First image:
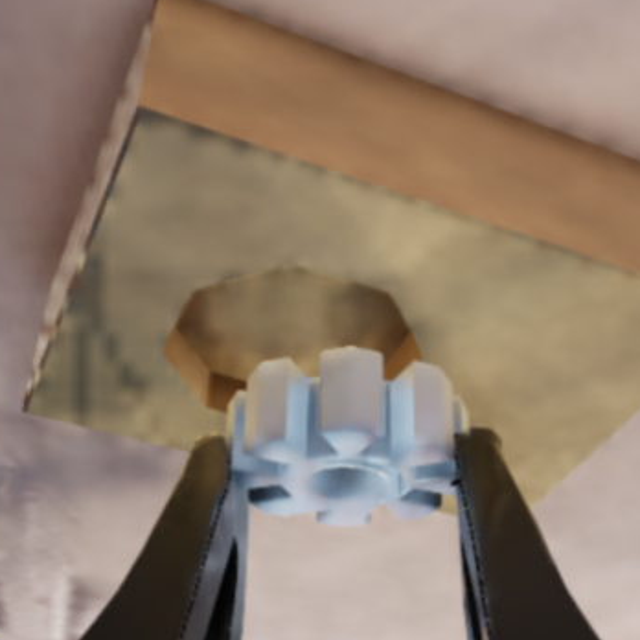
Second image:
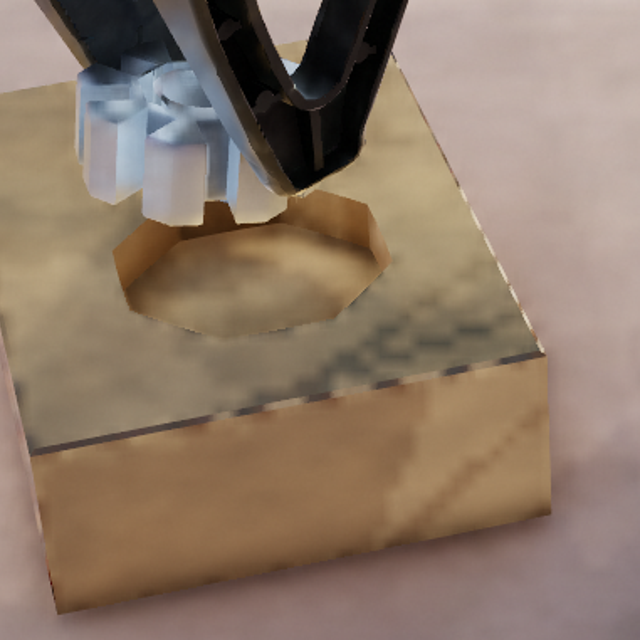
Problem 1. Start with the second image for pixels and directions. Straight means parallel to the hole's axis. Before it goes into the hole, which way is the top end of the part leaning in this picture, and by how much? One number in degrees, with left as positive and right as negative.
-9°
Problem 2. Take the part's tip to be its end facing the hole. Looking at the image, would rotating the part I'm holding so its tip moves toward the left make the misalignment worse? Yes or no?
Yes
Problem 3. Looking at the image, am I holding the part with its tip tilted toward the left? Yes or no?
Yes
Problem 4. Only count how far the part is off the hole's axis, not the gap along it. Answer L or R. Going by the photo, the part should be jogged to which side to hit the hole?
R
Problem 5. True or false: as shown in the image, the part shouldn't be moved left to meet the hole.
True
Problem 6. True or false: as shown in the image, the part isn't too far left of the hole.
False
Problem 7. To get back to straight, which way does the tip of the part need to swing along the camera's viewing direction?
Away from the camera
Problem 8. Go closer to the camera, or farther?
Closer.
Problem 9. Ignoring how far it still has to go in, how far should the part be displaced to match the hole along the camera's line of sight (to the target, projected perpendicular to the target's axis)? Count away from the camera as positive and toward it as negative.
-6 mm
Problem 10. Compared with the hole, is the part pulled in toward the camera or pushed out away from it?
Pushed out
